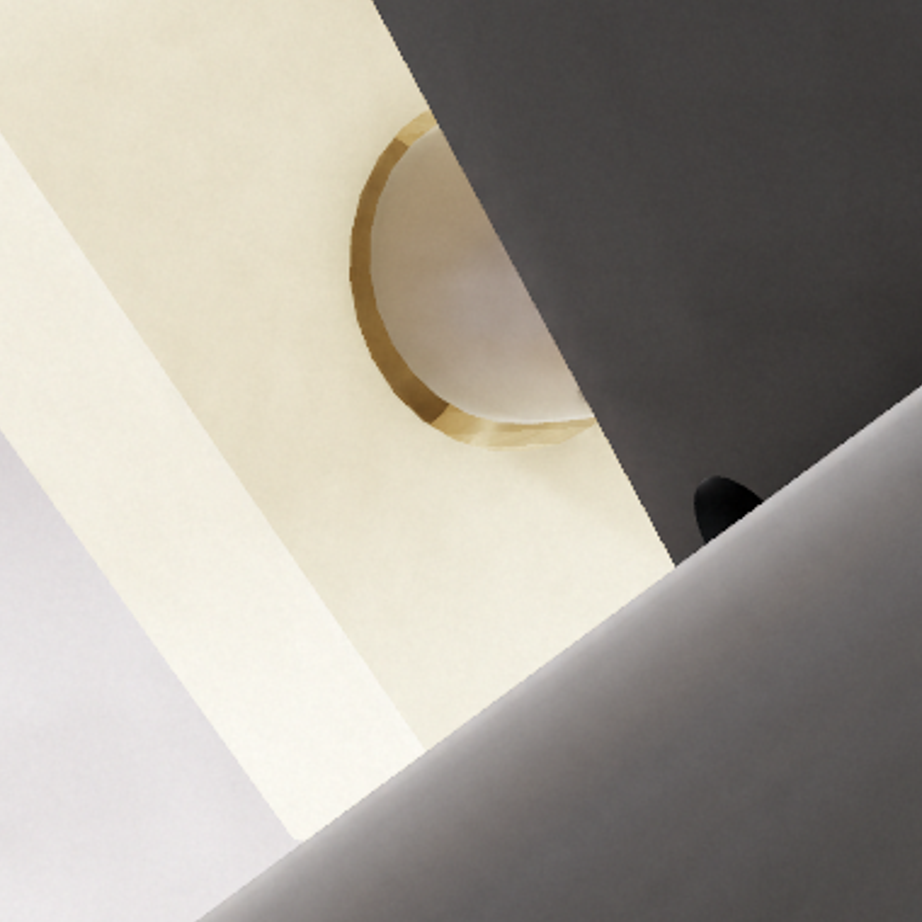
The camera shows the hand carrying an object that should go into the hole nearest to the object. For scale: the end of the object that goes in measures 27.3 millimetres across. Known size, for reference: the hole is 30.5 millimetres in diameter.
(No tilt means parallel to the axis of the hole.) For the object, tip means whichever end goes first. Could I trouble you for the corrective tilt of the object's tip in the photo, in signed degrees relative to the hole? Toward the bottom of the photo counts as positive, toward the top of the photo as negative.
-3°
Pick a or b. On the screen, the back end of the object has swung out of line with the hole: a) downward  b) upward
b
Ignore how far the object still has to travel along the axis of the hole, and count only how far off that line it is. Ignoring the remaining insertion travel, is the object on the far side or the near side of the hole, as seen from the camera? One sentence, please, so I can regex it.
It is on the near side.
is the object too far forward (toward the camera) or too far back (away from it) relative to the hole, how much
too far forward, 2 mm
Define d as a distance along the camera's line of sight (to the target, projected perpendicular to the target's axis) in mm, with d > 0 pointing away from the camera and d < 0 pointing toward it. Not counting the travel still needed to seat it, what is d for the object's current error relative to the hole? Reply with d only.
-2
